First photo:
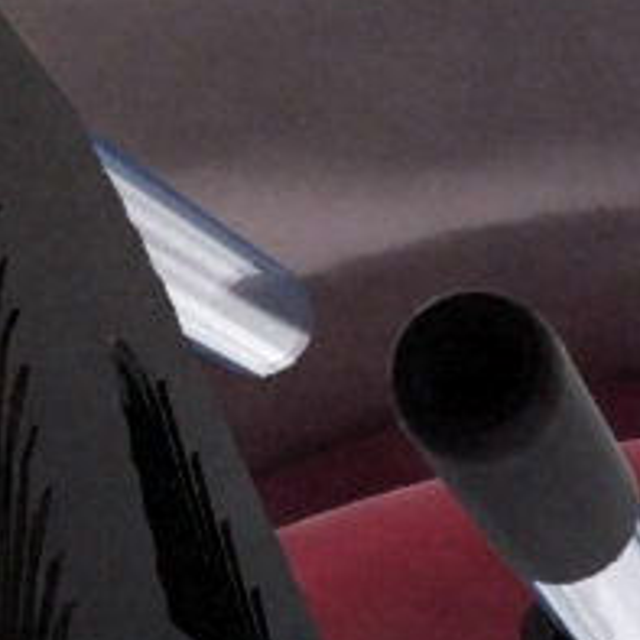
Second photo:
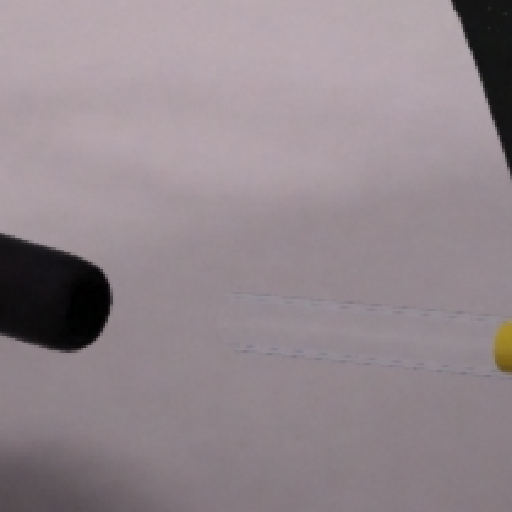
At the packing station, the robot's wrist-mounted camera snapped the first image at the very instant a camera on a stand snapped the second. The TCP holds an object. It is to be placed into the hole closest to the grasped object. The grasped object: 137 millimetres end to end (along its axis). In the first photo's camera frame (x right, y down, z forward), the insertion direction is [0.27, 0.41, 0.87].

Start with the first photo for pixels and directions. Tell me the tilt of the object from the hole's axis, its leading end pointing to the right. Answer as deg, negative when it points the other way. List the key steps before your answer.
Leading end at [259, 319]
10 mm back along its center line: [199, 282]
If it were straight, that would be at [196, 241]
The difference has a component of 2.3 px to the right
At about 20.77 px/mm, that's 2.3 / 20.77 = 0.1 mm
Its tail end leans asin(0.1 / 10) = 1° that way, so its leading end points to the left
Final answer: -1
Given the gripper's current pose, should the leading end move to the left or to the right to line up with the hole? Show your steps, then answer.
Leading end at [259, 319], hole at [468, 364]
Gap along the axis ≈ 11.8 mm
Pushed straight in, it lands at [323, 399]
Its miss has a component of 145.5 px to the left
Scale that way ≈ 18.57 px/mm
Offset = 145.5 / 18.57 = 7.8 mm
Final answer: Right
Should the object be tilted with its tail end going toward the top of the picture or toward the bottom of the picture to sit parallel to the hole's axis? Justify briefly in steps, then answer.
Leading end at [259, 319]
10 mm back along its center line: [199, 282]
If it were straight, that would be at [196, 241]
The difference has a component of 39.7 px toward the bottom of the picture
At about 19.97 px/mm, that's 39.7 / 19.97 = 2.0 mm
Its tail end leans asin(2.0 / 10) = 12° that way, so its leading end points toward the top of the picture
Final answer: Up
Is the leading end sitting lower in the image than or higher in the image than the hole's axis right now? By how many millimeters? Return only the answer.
Lower, 1.2 mm
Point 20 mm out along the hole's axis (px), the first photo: [370, 214]
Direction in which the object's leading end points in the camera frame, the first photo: [0.25, 0.23, 0.94]
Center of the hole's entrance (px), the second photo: [84, 309]
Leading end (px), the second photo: [231, 321]
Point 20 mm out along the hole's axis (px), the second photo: [251, 366]
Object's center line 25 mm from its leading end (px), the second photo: [451, 341]
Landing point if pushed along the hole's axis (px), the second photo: [135, 288]
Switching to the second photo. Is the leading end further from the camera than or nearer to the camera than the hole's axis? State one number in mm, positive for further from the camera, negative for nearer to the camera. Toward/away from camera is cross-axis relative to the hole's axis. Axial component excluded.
7.1
